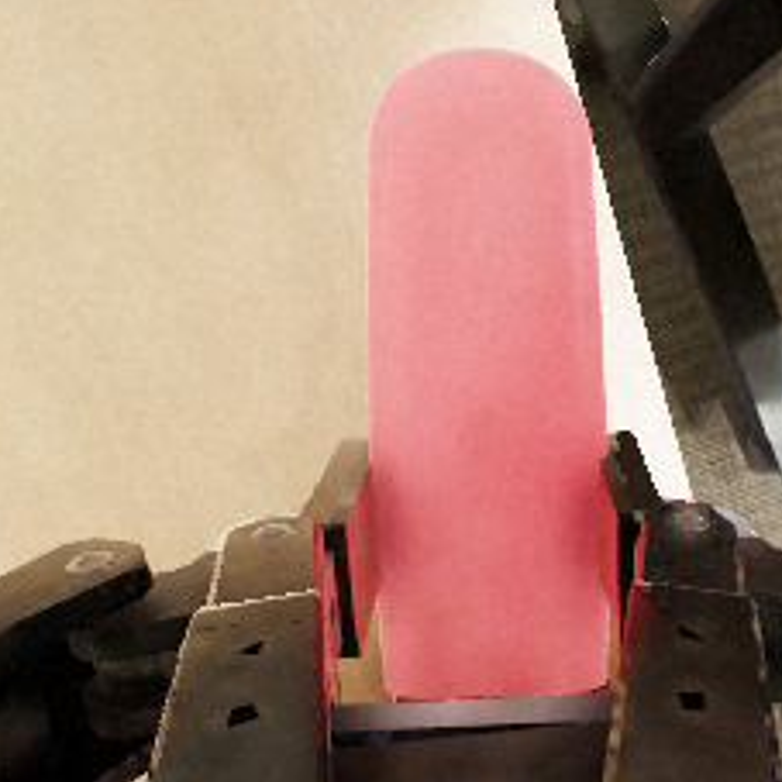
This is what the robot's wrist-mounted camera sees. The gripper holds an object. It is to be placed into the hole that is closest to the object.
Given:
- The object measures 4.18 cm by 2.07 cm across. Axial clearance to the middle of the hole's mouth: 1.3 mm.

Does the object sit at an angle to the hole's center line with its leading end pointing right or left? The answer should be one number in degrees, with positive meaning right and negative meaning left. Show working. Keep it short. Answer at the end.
Leading end at (496, 662)
50 mm back along its center line: (489, 415)
If it were straight, that would be at (491, 417)
The difference has a component of 2.1 px left
At about 5.88 px/mm, that's 2.1 / 5.88 = 0.4 mm
Its tail end leans asin(0.4 / 50) = 0° that way
Final answer: 0

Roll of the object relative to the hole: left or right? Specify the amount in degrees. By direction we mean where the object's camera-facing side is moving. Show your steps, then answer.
Across its leading end, its midline runs from (388, 666) to (603, 659)
Matched to the hole, that would run from (387, 675) to (600, 650)
So it's rolled about 8° left
Final answer: 8° left

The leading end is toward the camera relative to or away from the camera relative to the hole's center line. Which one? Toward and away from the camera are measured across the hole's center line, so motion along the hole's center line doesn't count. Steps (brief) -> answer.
Leading end at (496, 662), hole at (507, 661)
Gap along the axis ≈ 1.3 mm
Pushed straight in, it lands at (496, 668)
Its miss has a component of 6.2 px toward the camera
Scale that way ≈ 3.19 px/mm
Offset = 6.2 / 3.19 = 1.9 mm
Final answer: Toward

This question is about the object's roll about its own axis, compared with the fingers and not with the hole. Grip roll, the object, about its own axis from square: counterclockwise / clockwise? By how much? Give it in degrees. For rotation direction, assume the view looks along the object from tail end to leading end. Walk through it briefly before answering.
Across its leading end, its midline runs from (388, 666) to (603, 659)
Square in the fingers, that would run from (388, 665) to (603, 659)
So it's rolled about 0°
Final answer: 0°

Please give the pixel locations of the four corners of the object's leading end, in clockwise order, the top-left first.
(395, 635), (597, 629), (611, 693), (379, 701)

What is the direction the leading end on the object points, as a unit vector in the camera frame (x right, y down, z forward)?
[0.01, 0.94, 0.34]

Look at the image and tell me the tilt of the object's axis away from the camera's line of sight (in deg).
54
